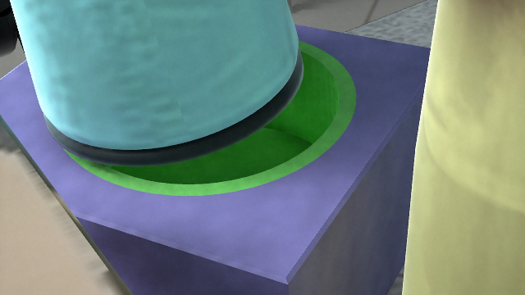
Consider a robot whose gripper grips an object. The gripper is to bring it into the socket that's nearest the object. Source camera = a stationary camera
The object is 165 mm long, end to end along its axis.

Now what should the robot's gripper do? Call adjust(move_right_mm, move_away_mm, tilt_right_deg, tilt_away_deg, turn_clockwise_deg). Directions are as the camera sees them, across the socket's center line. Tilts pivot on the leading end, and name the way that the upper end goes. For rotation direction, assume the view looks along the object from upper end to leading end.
adjust(7.3, -1.8, 6, -2, 0)
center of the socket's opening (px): (200, 101)
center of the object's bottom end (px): (171, 90)
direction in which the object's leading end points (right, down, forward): [0.21, 0.80, 0.56]
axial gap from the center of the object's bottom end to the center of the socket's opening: 4 mm
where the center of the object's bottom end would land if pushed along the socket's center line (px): (173, 102)
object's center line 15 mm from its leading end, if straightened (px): (162, 41)
